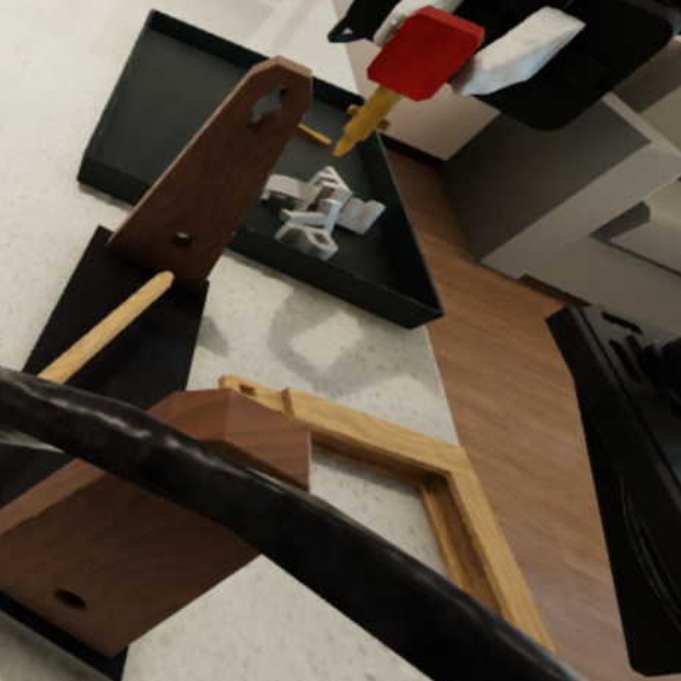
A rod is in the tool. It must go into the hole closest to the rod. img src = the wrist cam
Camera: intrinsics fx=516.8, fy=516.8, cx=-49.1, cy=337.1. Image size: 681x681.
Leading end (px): (168, 276)
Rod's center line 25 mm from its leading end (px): (144, 297)
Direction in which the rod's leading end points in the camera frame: [0.68, -0.45, 0.58]
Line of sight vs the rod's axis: 32°
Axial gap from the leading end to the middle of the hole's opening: 32 mm
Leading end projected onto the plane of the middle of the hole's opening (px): (179, 240)

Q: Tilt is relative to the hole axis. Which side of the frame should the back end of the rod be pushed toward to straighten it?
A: Right

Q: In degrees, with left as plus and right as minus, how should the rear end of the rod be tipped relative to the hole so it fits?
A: -16°

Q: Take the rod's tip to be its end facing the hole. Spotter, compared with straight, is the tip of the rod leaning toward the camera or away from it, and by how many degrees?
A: Away from the camera, 7°
